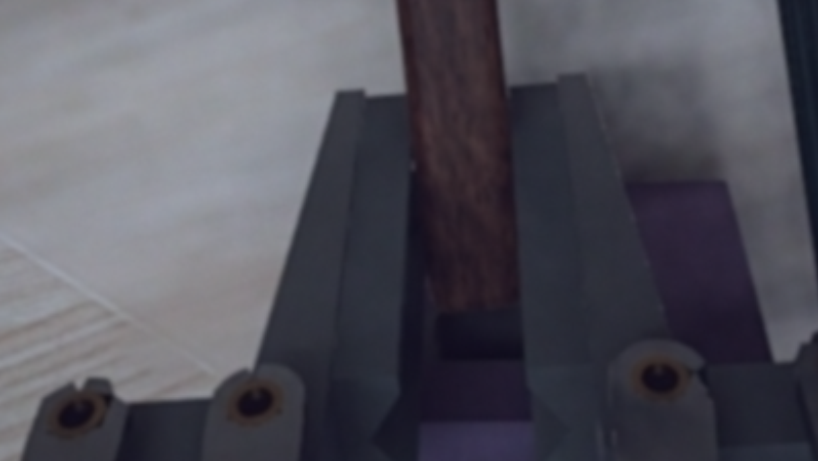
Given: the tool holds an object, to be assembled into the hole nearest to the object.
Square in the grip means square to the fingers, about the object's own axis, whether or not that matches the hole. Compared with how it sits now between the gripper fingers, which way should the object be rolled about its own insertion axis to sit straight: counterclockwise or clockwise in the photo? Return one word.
clockwise
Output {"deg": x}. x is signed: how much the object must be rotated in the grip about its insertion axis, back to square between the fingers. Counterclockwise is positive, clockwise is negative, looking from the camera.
{"deg": -3.1}
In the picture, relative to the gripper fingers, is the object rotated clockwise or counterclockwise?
It's rotated counterclockwise.
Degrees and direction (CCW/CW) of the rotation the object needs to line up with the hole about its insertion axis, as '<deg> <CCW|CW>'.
7.0 CW
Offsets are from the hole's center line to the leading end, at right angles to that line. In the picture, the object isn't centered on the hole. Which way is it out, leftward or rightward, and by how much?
Leftward, 1 mm
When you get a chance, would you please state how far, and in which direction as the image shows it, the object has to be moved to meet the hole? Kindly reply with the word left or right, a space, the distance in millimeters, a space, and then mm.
right 1 mm
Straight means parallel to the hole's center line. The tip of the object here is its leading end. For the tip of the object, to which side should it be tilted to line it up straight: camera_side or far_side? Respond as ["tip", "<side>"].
["tip", "camera_side"]
